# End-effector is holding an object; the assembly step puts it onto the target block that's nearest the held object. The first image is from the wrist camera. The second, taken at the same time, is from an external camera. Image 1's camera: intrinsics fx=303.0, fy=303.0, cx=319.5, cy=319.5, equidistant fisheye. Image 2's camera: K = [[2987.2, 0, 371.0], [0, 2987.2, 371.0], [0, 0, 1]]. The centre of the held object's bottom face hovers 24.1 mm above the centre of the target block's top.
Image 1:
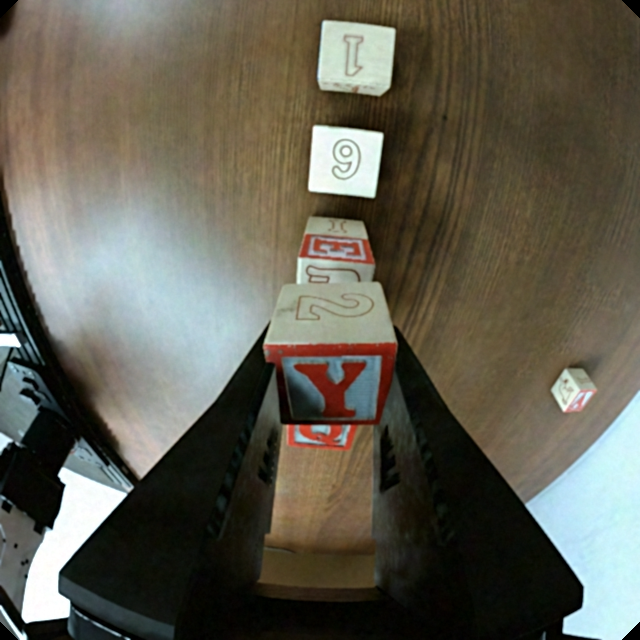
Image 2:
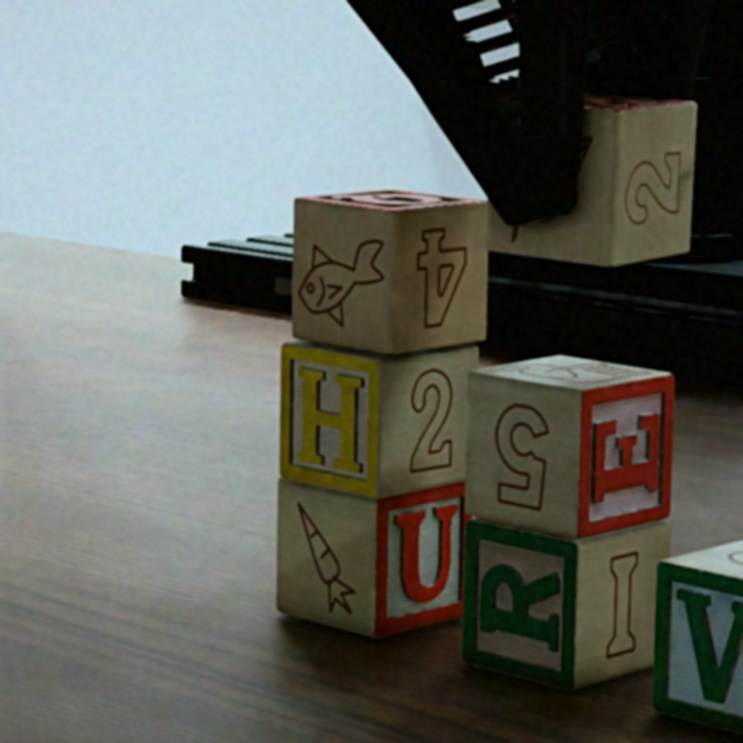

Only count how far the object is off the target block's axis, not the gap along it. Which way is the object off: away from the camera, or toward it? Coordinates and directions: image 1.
toward
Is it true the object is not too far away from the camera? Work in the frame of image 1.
Yes
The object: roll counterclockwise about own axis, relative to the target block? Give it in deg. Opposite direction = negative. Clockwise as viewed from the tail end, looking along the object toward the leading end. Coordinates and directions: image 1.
7.1
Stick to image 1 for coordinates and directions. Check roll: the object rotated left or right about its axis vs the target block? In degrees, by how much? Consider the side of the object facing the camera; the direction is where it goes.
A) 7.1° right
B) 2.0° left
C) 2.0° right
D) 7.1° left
D
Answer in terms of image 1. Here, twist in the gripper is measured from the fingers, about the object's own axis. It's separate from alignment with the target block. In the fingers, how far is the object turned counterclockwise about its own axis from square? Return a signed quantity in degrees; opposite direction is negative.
5.1
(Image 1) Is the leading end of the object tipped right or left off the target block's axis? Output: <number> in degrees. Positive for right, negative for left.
-0.1
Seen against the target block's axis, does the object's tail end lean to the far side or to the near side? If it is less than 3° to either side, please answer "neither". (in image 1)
neither
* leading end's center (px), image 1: (332, 323)
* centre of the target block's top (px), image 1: (333, 295)
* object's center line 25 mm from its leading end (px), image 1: (331, 377)
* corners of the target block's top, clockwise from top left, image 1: (297, 256), (375, 264), (363, 328), (295, 322)
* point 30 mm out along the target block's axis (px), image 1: (332, 342)
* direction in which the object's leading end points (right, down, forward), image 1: [0.04, -0.55, 0.84]
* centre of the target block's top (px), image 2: (571, 371)
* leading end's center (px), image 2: (587, 252)
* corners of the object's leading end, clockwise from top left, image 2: (481, 250), (565, 236), (692, 253), (611, 268)
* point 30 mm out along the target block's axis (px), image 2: (575, 221)
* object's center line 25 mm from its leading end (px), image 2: (593, 125)
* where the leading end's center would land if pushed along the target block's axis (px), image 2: (584, 372)
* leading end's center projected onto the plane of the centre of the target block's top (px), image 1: (333, 288)
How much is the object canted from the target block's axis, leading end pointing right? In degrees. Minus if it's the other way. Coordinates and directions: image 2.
-1.0
